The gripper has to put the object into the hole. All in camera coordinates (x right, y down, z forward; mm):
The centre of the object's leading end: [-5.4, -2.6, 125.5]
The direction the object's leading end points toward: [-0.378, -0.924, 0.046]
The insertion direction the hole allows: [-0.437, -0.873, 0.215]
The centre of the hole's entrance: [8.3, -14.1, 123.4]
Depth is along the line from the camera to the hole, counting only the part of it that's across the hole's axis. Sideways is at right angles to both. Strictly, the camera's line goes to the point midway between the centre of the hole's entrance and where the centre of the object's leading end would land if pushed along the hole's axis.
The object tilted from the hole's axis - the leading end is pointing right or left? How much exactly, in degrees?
Right, 4.7 deg

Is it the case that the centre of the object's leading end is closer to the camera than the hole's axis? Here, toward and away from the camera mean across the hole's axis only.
No

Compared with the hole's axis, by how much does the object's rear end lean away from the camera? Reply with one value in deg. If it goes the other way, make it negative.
9.6

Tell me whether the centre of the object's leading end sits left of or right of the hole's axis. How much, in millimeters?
Left, 17.5 mm
